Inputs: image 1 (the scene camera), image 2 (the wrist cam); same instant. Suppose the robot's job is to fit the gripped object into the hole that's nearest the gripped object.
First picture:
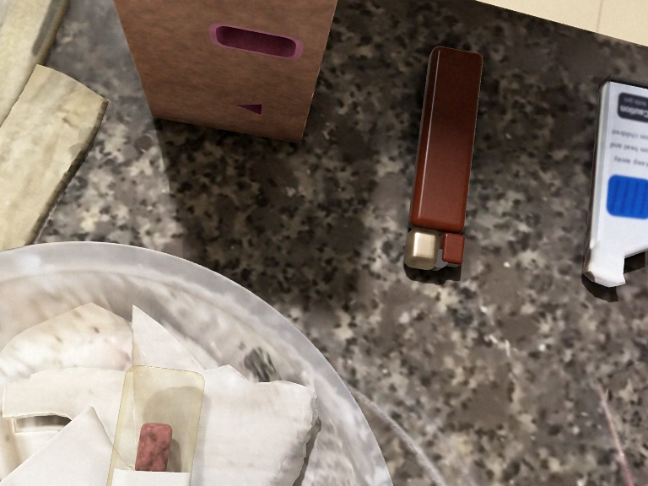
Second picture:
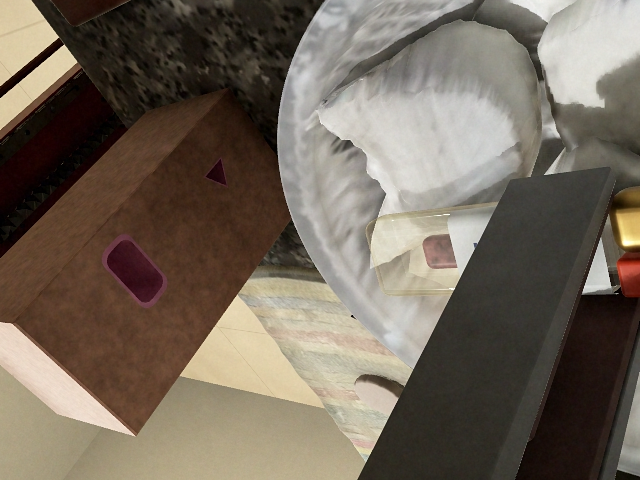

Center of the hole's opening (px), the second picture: [135, 271]
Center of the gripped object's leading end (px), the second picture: [379, 256]
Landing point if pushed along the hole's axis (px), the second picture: [173, 260]
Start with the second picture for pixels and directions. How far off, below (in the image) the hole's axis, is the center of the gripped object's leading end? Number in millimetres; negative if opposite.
-3.3
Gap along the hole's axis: 88.6 mm
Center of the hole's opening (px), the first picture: [256, 42]
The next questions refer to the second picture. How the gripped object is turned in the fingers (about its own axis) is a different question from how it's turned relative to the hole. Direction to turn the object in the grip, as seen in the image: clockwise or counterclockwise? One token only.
counterclockwise
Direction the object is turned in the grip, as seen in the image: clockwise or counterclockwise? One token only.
clockwise
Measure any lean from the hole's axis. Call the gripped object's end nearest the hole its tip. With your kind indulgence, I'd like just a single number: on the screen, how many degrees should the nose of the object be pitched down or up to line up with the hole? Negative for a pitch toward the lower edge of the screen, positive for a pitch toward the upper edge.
+2°
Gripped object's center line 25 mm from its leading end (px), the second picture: [465, 250]
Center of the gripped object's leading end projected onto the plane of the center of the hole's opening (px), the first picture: [226, 56]
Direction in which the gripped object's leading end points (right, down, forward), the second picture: [-0.72, 0.06, 0.69]
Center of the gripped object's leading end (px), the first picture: [167, 368]
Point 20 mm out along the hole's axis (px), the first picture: [243, 111]
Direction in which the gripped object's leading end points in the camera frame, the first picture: [0.12, -0.98, 0.18]
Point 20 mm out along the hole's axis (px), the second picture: [172, 271]
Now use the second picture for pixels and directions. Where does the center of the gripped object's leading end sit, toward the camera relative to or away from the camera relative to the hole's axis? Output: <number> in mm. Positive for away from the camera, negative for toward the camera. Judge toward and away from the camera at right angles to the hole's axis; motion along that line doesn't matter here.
+14.8
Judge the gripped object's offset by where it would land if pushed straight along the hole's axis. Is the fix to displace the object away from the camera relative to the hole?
No
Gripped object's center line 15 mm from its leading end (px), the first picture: [157, 427]
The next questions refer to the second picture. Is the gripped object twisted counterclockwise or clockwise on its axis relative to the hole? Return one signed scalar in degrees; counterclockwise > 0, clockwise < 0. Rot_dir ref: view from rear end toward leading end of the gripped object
-26
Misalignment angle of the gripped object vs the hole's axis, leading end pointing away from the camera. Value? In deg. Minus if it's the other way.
0
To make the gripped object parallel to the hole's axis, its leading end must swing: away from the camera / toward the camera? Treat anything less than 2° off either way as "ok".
ok
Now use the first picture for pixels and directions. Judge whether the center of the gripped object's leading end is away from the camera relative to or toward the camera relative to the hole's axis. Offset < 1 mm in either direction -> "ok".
Away
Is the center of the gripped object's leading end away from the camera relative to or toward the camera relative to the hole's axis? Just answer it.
Away
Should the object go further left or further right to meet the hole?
right
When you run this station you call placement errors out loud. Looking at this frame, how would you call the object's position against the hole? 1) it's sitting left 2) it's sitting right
1
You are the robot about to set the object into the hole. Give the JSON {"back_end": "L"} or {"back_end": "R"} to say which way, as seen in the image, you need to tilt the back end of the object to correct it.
{"back_end": "L"}
